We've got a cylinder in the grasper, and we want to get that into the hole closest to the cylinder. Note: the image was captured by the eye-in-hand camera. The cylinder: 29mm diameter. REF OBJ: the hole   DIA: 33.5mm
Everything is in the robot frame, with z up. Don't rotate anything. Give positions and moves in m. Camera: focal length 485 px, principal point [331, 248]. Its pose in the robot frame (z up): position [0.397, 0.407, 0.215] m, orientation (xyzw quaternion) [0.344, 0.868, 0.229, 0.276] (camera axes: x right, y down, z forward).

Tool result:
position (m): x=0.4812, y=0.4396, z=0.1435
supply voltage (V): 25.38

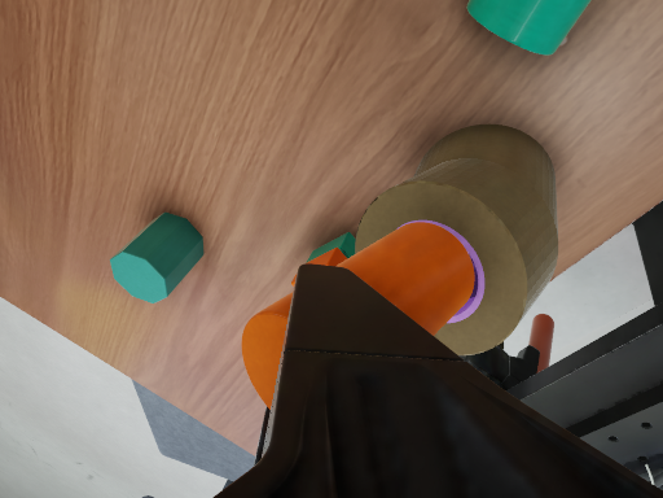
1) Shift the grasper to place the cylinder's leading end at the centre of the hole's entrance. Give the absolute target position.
x=0.4938, y=0.4500, z=0.1260

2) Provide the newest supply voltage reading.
25.38 V

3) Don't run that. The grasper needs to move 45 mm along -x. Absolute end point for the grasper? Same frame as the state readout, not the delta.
x=0.4362, y=0.4396, z=0.1435
